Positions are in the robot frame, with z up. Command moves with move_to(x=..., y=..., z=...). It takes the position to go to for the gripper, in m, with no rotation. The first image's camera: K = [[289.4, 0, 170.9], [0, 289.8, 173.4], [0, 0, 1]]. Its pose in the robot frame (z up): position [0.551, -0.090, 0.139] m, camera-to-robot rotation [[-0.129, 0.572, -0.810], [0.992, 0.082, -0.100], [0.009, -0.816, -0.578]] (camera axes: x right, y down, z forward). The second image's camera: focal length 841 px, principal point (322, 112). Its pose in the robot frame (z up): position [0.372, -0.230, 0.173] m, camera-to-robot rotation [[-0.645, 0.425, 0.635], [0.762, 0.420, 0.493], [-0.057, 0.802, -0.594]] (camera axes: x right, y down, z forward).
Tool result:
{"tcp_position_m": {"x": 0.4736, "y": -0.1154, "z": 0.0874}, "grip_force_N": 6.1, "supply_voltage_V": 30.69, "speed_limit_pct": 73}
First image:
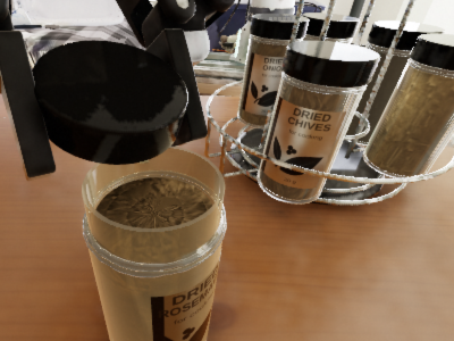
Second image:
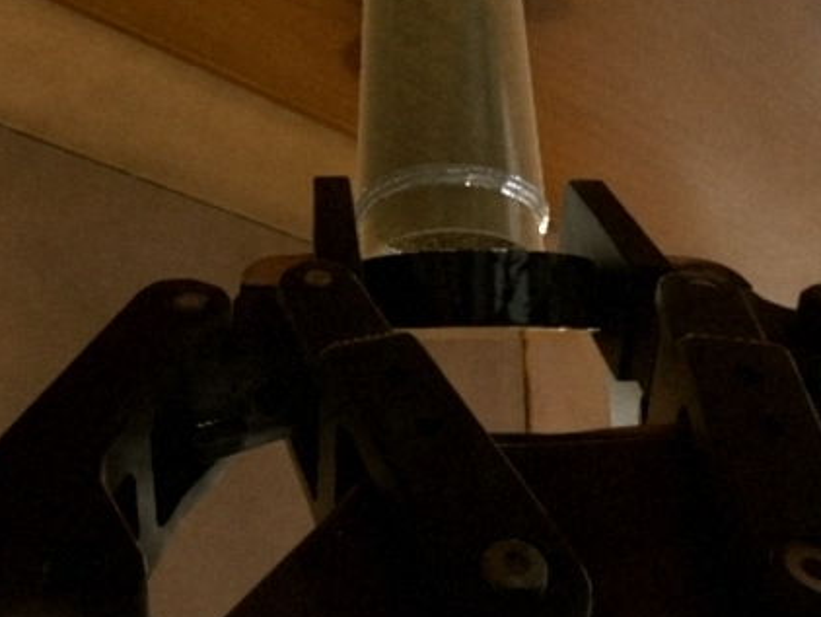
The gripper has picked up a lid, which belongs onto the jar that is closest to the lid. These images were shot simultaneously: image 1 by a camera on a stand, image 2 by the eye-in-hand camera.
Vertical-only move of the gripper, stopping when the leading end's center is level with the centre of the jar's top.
move_to(x=0.4736, y=-0.1154, z=0.0762)
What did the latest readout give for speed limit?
73%
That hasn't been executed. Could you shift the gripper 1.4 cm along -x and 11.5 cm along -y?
move_to(x=0.4596, y=-0.2304, z=0.0874)
